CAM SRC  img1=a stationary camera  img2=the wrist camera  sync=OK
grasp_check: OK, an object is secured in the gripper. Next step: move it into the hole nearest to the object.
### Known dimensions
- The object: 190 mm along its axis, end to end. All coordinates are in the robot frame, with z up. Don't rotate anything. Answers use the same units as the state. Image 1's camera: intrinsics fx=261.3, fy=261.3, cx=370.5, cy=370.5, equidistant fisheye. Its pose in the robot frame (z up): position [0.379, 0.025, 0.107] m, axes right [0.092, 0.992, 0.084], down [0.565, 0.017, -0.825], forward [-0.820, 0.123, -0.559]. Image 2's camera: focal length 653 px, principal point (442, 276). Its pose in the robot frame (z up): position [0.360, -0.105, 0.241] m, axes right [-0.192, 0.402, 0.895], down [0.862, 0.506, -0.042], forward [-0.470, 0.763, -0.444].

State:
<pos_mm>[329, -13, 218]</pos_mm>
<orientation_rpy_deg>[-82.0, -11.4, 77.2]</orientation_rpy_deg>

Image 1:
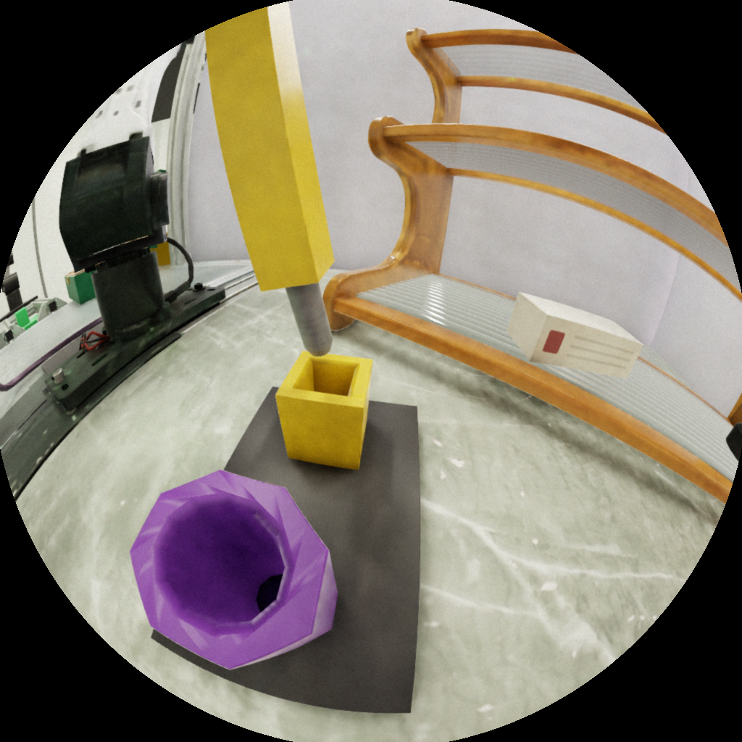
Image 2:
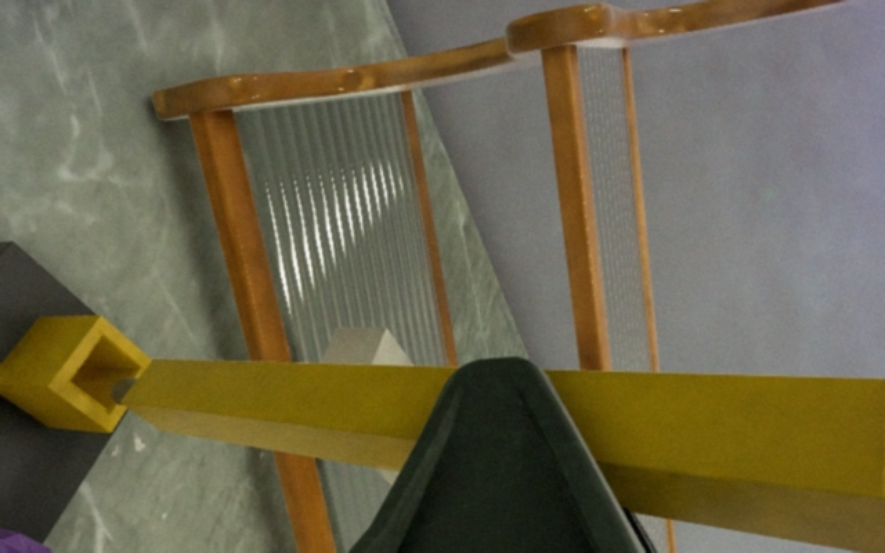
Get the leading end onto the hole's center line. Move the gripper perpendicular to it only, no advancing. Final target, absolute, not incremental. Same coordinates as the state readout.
[323, -11, 218]
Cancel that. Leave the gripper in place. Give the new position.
[329, -13, 218]
